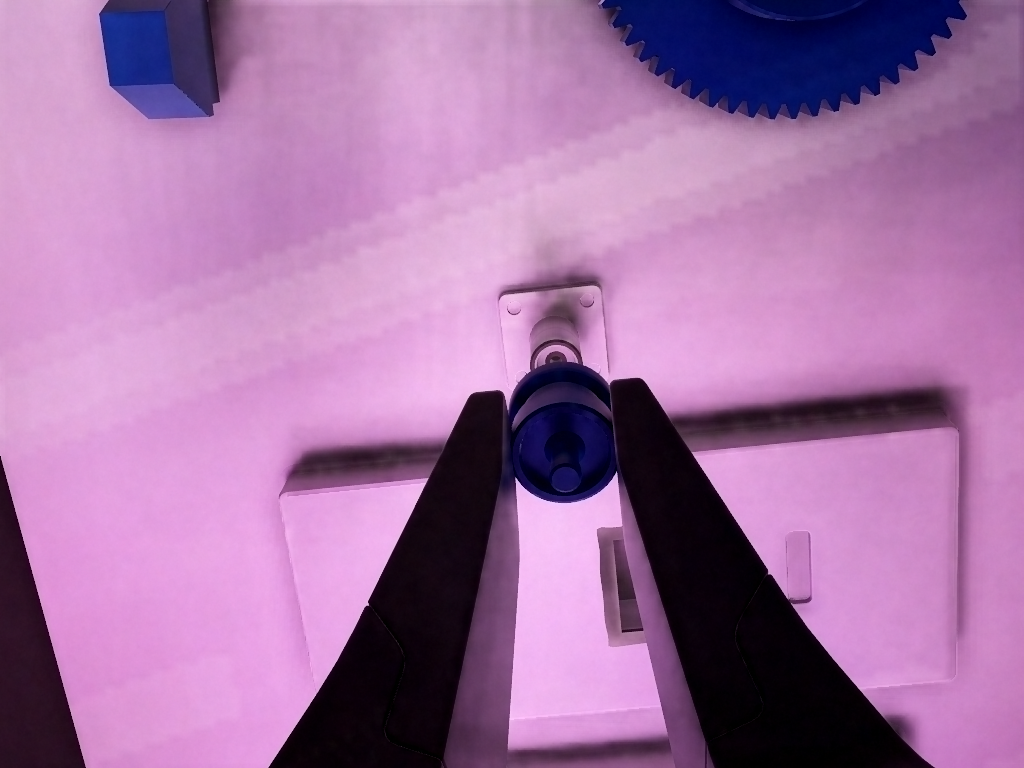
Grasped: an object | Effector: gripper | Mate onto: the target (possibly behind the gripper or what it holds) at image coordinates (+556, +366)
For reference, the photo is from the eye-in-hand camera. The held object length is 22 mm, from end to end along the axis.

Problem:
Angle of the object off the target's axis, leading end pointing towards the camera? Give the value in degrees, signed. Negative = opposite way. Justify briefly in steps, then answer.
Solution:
Leading end at [562, 410]
20 mm back along its center line: [565, 471]
If it were straight, that would be at [567, 467]
The difference has a component of 3.5 px farther from the camera
At about 7.82 px/mm, that's 3.5 / 7.82 = 0.4 mm
Its back end leans asin(0.4 / 20) = 1° that way, so its leading end points closer to the camera
Answer: 1
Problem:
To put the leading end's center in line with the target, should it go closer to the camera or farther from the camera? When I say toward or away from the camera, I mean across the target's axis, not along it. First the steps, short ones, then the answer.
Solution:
Leading end at [562, 410], target at [556, 366]
Gap along the axis ≈ 26.6 mm
Pushed straight on, it lands at [557, 353]
Its miss has a component of 12.5 px closer to the camera
Scale that way ≈ 6.06 px/mm
Offset = 12.5 / 6.06 = 2.1 mm
Answer: farther
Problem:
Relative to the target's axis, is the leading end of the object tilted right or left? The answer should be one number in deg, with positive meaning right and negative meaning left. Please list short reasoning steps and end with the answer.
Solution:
Leading end at [562, 410]
20 mm back along its center line: [565, 471]
If it were straight, that would be at [567, 467]
The difference has a component of 2.4 px left
At about 8.47 px/mm, that's 2.4 / 8.47 = 0.3 mm
Its back end leans asin(0.3 / 20) = 1° that way, so its leading end points right
Answer: 1
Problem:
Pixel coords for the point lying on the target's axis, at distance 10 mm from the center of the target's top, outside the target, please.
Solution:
[558, 386]
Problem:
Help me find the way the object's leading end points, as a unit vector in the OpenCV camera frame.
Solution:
[0.02, -0.34, 0.94]
